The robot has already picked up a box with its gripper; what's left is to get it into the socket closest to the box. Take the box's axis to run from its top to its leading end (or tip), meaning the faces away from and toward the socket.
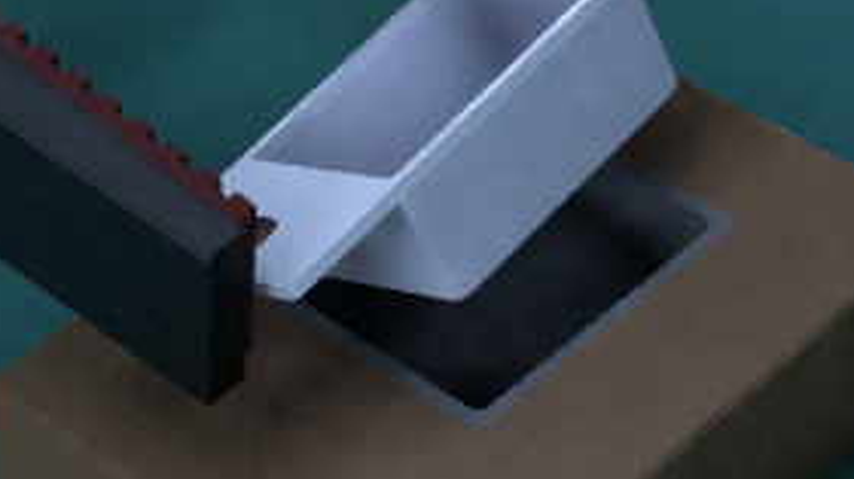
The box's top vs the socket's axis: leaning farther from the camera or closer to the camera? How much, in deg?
farther, 11 degrees
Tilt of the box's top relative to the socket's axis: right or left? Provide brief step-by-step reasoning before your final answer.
Leading end at (495, 184)
10 mm back along its center line: (448, 102)
If it were straight, that would be at (497, 105)
The difference has a component of 48.3 px left
At about 10.76 px/mm, that's 48.3 / 10.76 = 4.5 mm
Its top leans asin(4.5 / 10) = 27° that way, so its leading end points right
=> left
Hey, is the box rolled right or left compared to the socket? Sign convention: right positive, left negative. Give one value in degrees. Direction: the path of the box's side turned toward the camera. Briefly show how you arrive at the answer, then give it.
Across its leading end, its midline runs from (384, 292) to (602, 79)
Matched to the socket, that would run from (386, 293) to (600, 79)
So it's rolled about 1° left
=> -1
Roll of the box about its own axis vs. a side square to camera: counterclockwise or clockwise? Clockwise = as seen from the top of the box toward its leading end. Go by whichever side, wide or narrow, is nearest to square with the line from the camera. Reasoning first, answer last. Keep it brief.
Across its leading end, its midline runs from (384, 292) to (602, 79)
Square to the camera, that would run from (346, 267) to (647, 100)
So it's rolled about 31° counterclockwise
=> counterclockwise
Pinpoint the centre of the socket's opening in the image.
(499, 256)
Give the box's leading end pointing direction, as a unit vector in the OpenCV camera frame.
[0.51, 0.77, 0.37]
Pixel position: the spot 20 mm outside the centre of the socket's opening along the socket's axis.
(502, 100)
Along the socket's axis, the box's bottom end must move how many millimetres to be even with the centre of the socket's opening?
9.1 mm
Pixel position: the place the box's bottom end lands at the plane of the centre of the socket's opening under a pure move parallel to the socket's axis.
(494, 252)
